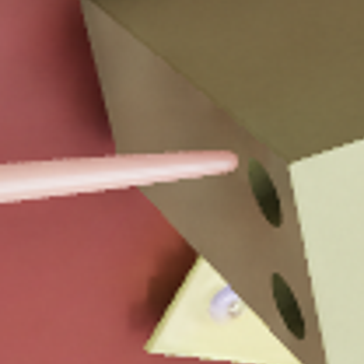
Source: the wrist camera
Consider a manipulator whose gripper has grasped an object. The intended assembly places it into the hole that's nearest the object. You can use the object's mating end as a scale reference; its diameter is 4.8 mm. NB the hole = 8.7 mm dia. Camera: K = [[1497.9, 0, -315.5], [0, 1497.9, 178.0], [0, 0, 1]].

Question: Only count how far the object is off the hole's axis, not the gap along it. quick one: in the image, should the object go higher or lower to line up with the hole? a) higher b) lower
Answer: b

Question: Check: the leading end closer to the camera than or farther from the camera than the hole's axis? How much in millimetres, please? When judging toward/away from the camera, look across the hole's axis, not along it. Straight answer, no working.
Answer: farther, 1.6 mm

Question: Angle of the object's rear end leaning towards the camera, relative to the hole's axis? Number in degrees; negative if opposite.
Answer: 0

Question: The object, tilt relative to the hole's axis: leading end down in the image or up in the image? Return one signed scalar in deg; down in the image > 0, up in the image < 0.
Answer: 14

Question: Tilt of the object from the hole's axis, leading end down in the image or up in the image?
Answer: down

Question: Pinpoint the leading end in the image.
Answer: x=234, y=160

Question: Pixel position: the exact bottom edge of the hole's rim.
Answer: x=278, y=227

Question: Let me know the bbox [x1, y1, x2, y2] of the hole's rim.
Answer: [247, 158, 282, 227]

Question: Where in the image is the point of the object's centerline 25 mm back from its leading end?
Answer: x=24, y=181

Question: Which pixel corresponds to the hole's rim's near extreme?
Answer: x=275, y=189

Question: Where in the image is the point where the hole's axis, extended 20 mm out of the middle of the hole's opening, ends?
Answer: x=103, y=247

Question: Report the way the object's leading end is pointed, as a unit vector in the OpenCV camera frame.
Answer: [0.99, -0.10, -0.09]

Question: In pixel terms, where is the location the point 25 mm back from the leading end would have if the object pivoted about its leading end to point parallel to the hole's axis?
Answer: x=36, y=228

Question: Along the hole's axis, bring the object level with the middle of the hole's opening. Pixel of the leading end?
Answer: x=246, y=156
